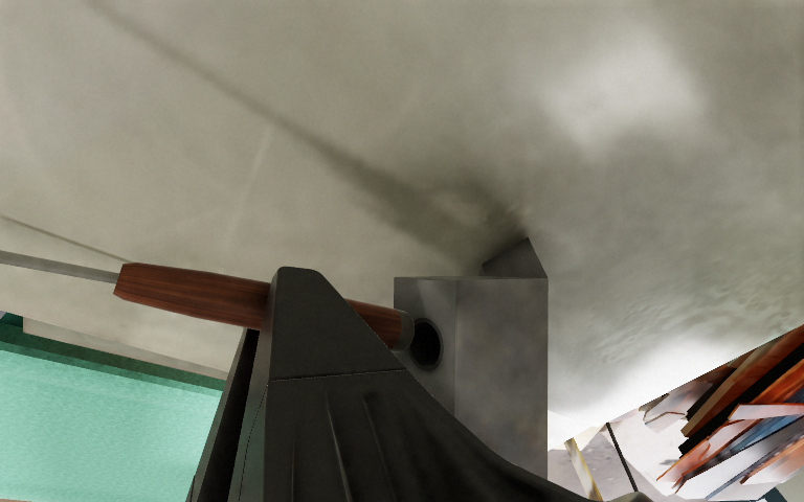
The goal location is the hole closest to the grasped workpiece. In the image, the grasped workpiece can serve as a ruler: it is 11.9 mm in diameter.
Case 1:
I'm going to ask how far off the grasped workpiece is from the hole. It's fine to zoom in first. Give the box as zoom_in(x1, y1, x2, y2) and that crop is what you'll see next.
zoom_in(360, 280, 470, 390)
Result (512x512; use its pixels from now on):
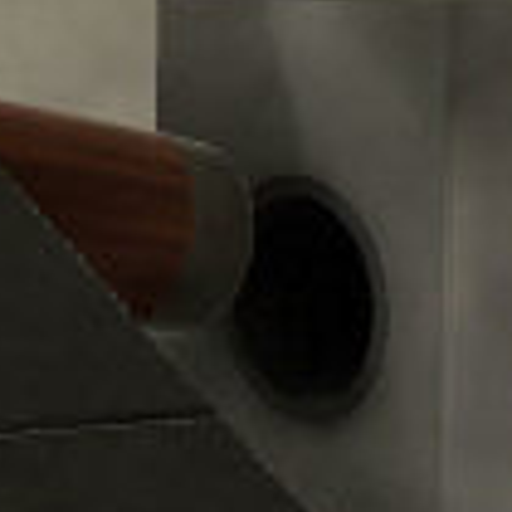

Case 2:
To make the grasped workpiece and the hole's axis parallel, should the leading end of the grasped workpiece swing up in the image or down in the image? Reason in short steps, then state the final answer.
Leading end at [207, 243]
10 mm back along its center line: [76, 218]
If it were straight, that would be at [79, 260]
The difference has a component of 41.7 px up in the image
At about 17.22 px/mm, that's 41.7 / 17.22 = 2.4 mm
Its back end leans asin(2.4 / 10) = 14° that way, so its leading end points down in the image
So: Up

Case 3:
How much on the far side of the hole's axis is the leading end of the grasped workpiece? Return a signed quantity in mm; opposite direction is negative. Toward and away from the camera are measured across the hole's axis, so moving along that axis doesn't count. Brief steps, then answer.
Leading end at [207, 243], hole at [299, 298]
Gap along the axis ≈ 4.2 mm
Pushed straight in, it lands at [257, 236]
Its miss has a component of 32.2 px away from the camera
Scale that way ≈ 10.69 px/mm
Offset = 32.2 / 10.69 = 3.0 mm
So: 3.0

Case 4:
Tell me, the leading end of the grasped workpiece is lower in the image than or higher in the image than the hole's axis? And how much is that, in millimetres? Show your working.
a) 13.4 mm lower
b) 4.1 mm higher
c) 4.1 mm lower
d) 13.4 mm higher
Leading end at [207, 243], hole at [299, 298]
Gap along the axis ≈ 4.2 mm
Pushed straight in, it lands at [257, 236]
Its miss has a component of 67.1 px up in the image
Scale that way ≈ 16.24 px/mm
Offset = 67.1 / 16.24 = 4.1 mm
So: b
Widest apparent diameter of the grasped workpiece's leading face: 185 px
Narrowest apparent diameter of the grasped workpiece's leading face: 110 px
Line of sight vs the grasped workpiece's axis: 52 degrees
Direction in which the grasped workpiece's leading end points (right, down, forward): [0.78, 0.26, 0.56]
